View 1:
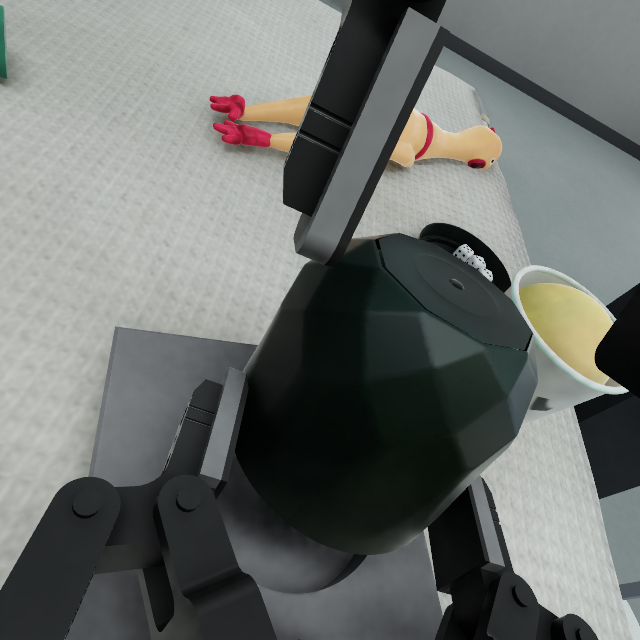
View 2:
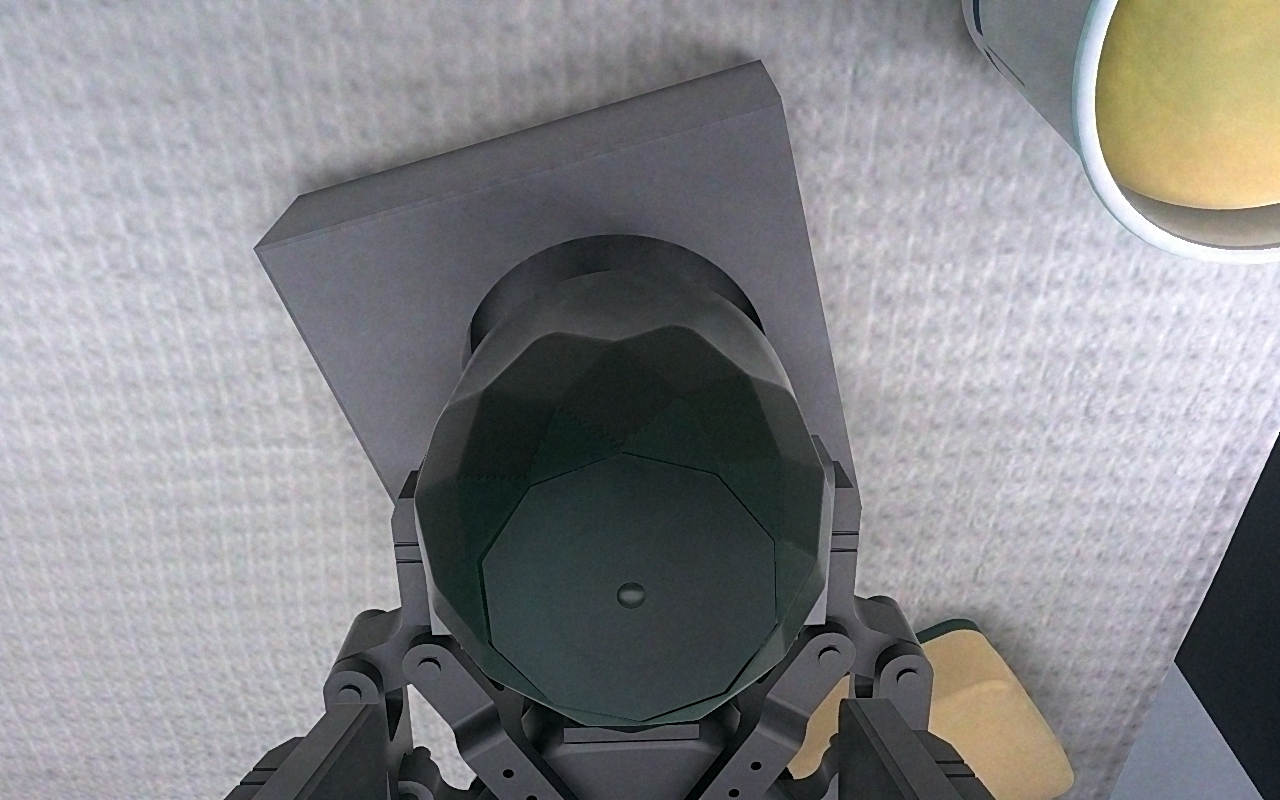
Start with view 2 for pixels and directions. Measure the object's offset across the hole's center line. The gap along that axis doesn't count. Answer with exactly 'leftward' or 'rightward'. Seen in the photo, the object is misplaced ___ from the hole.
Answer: rightward
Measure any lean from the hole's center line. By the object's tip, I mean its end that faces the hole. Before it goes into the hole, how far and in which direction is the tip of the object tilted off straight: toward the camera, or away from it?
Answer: 14° away from the camera
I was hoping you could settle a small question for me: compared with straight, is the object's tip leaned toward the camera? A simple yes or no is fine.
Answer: No
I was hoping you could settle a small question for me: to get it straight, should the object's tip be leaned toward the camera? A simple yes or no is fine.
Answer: Yes
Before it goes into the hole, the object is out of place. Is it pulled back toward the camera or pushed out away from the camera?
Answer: Pulled back
